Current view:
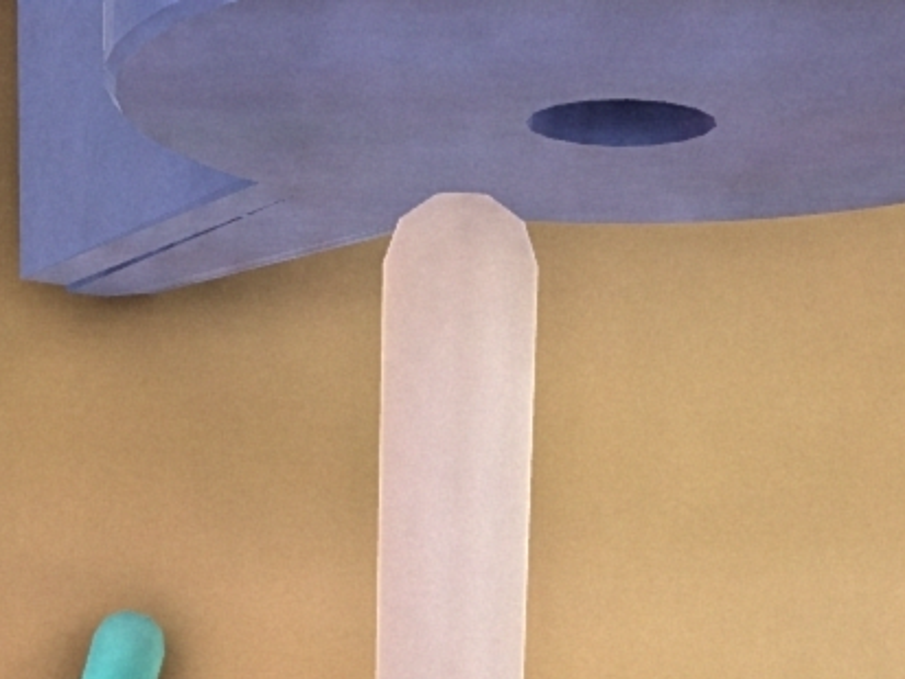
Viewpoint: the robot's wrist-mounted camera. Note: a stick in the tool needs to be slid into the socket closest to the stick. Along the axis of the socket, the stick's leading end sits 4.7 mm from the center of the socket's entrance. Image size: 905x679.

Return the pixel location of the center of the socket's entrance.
[621, 123]
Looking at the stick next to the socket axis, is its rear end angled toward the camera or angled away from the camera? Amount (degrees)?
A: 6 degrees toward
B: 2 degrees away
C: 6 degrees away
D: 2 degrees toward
C
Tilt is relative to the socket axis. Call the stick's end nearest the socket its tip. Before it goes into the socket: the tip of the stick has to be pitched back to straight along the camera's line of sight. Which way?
Away from the lens
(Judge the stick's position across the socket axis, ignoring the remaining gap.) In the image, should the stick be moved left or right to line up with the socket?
Right
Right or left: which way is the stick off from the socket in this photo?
It's off to the left.
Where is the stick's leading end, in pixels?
[461, 195]
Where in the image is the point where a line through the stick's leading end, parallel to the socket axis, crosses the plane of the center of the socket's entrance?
[464, 95]
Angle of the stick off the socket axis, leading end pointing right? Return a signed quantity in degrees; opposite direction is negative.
0
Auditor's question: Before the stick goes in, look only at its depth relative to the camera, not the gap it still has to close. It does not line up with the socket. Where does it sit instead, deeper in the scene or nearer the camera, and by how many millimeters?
Nearer the camera, 5.1 mm
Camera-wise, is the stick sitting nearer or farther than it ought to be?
nearer
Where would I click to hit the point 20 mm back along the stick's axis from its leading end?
[454, 601]
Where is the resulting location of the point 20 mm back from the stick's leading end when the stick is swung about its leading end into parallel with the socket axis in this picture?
[453, 603]
